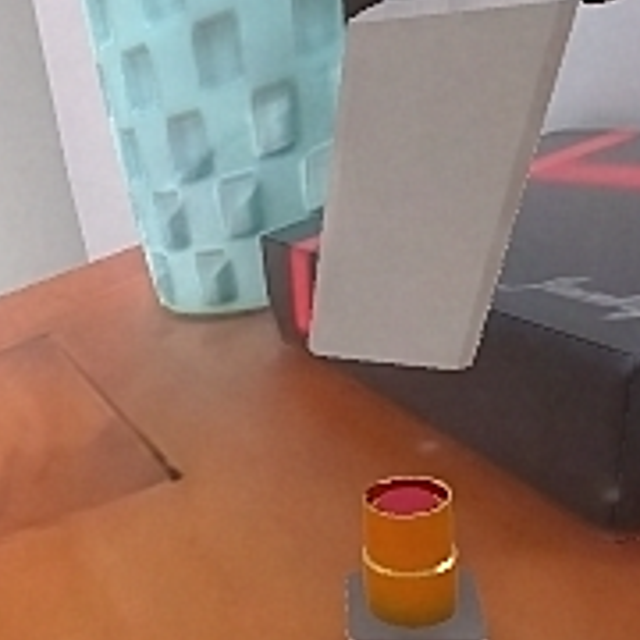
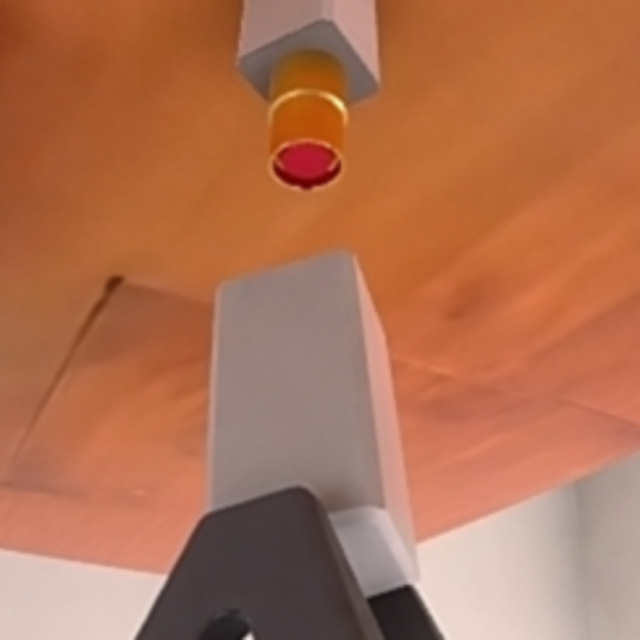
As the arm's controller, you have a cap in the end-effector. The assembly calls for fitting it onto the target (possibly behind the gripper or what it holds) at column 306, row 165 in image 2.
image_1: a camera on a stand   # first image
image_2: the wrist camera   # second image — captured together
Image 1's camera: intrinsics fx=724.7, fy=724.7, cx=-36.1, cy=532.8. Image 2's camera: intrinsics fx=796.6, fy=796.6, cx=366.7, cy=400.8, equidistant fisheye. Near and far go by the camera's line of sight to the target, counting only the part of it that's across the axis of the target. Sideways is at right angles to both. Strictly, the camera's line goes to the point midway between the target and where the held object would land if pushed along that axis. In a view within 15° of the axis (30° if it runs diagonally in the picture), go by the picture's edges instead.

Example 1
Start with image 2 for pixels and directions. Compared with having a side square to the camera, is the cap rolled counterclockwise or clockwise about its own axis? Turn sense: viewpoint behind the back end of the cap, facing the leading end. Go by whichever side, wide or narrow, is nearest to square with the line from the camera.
counterclockwise

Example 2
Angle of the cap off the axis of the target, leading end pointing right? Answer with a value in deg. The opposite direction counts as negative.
-3

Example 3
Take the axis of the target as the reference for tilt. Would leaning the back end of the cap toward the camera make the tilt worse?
Yes

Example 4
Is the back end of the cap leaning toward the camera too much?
Yes

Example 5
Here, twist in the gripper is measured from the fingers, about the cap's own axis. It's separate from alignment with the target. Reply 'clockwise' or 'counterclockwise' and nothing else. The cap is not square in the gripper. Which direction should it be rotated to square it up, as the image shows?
counterclockwise
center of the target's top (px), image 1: x=405, y=496
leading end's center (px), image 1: x=398, y=324
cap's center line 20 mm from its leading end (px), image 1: x=426, y=190
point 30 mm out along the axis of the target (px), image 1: x=398, y=330
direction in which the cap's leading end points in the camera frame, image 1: [0.21, 0.71, 0.67]
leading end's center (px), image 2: x=303, y=316
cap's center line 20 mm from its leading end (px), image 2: x=308, y=418
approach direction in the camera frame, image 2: [-0.03, -0.90, 0.43]
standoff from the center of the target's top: 30.8 mm
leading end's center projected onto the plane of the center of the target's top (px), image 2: x=305, y=165
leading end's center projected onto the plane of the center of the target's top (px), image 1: x=406, y=495

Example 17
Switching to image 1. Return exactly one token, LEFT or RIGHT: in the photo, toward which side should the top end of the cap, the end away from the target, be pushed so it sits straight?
LEFT

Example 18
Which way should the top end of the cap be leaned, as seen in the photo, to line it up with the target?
Left
